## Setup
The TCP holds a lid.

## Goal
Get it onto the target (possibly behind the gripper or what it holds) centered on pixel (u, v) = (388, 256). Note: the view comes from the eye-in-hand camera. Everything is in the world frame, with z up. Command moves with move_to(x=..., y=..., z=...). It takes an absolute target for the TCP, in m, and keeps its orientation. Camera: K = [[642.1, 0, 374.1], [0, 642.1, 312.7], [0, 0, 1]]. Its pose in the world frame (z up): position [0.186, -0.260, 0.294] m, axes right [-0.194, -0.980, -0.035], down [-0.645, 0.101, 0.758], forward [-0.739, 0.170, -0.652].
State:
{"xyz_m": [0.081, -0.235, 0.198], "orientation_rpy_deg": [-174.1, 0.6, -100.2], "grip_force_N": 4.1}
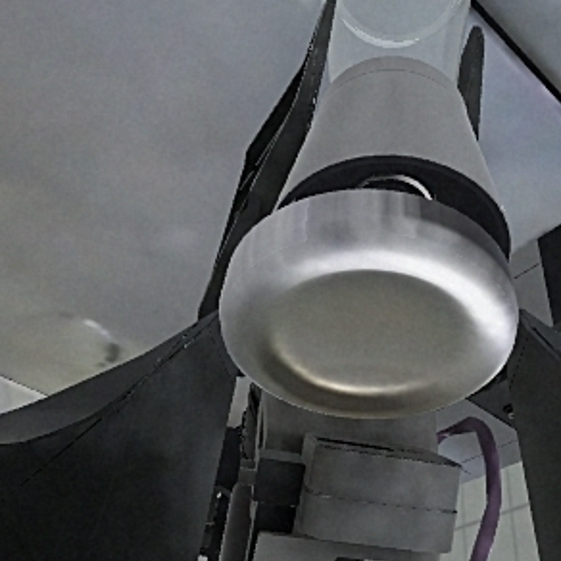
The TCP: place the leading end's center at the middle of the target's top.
move_to(x=0.076, y=-0.238, z=0.178)
